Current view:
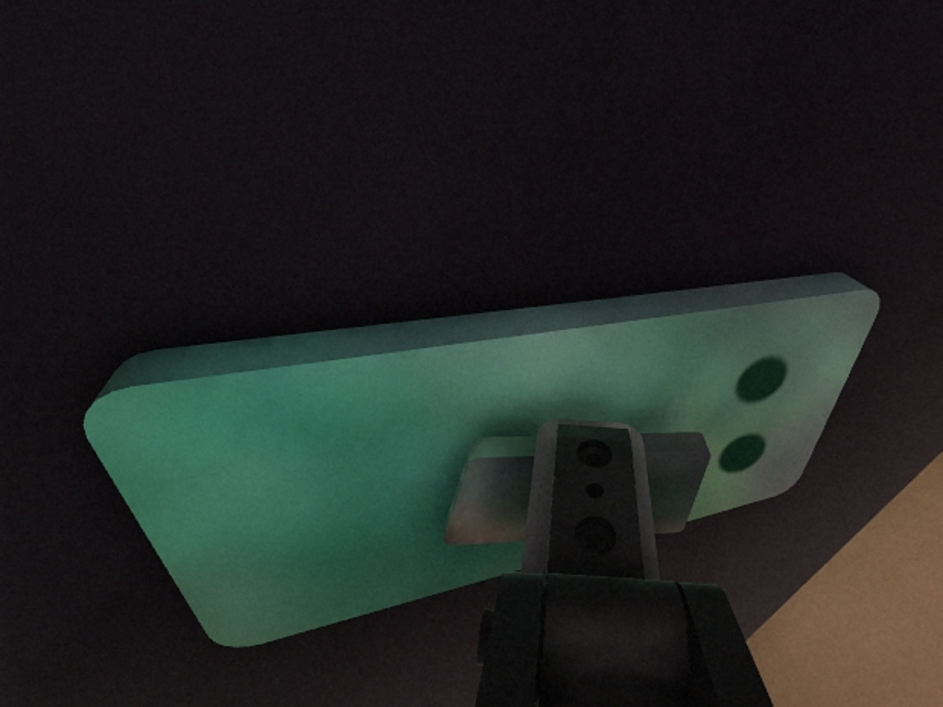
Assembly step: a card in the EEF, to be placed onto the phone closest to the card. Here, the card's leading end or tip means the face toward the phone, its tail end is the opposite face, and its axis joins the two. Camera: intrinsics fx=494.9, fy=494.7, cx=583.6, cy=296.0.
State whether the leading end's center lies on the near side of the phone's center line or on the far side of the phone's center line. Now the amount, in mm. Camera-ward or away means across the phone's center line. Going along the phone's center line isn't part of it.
4 mm to the near side
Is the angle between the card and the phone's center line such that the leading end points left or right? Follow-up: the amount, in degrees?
13° right
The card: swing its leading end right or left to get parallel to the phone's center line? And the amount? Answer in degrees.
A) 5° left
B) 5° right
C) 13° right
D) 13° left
D
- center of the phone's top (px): (576, 460)
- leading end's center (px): (571, 479)
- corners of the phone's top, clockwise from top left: (64, 394), (890, 286), (803, 489), (215, 660)
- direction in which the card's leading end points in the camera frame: [-0.10, -0.52, 0.85]
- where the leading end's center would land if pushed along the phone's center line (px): (561, 454)
